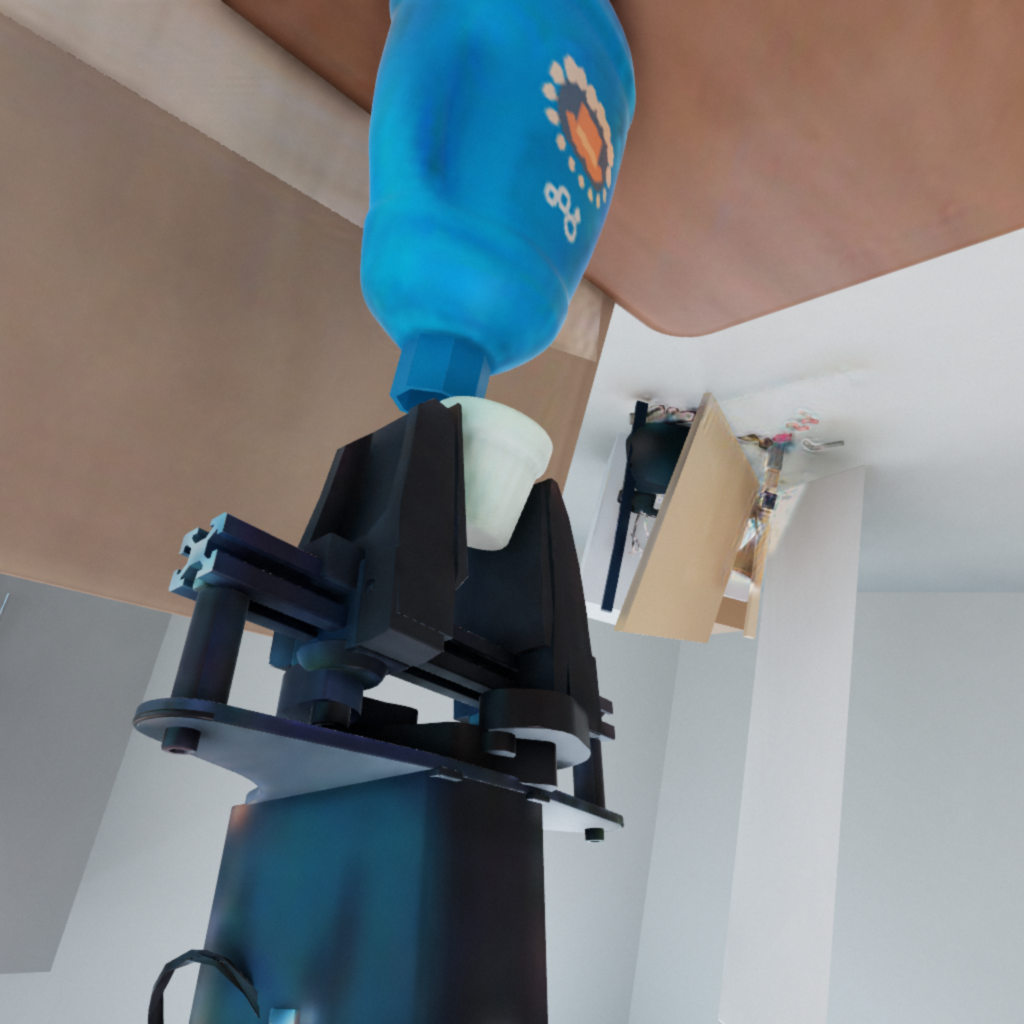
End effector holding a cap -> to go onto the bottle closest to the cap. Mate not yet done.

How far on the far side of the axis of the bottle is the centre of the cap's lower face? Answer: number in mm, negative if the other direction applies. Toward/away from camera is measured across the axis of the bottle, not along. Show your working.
Leading end at (494, 427), bottle at (435, 407)
Gap along the axis ≈ 5.7 mm
Pushed straight on, it lands at (500, 402)
Its miss has a component of 21.2 px nearer to the camera
Scale that way ≈ 1.84 px/mm
Offset = 21.2 / 1.84 = 11.5 mm
Answer: -11.5
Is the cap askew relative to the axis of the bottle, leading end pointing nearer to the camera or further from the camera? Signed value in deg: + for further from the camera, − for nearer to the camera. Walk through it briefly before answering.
If it were straight, the cap would be seen about 68° from end-on
It's seen about 67° from end-on
Its rear end leans 68 - 67 = 1° nearer to the camera, so its leading end points further from the camera
Answer: 1
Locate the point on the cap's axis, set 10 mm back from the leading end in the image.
(479, 470)
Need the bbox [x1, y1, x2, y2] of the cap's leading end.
[436, 393, 554, 457]
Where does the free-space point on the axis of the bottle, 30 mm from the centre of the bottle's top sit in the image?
(402, 535)
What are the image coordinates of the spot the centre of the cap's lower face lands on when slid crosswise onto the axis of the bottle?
(428, 431)
